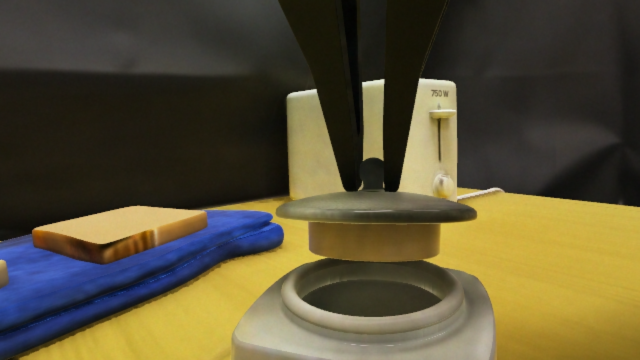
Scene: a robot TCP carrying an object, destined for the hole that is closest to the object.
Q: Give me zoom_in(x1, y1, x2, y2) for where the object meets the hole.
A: zoom_in(280, 80, 540, 340)
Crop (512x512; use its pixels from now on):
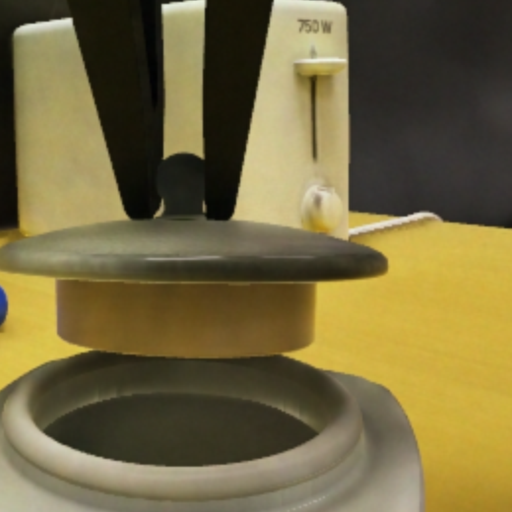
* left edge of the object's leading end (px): (57, 334)
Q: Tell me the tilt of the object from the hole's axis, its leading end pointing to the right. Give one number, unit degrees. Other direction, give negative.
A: -1.3
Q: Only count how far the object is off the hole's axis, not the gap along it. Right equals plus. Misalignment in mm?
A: 1.2 mm
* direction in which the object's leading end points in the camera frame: [-0.01, 1.00, -0.04]
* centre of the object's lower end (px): (183, 337)
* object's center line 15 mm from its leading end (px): (183, 233)
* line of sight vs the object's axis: 82.3 degrees
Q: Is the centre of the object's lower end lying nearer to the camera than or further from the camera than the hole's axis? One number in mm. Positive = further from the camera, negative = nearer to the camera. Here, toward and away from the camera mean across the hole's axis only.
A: 6.5
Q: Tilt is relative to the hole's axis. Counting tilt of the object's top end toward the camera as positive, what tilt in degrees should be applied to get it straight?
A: 10.1°
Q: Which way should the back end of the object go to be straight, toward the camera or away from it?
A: Toward the camera, by 10.1°.
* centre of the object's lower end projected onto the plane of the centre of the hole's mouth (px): (184, 377)
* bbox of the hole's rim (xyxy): [27, 346, 330, 462]
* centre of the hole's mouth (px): (176, 393)
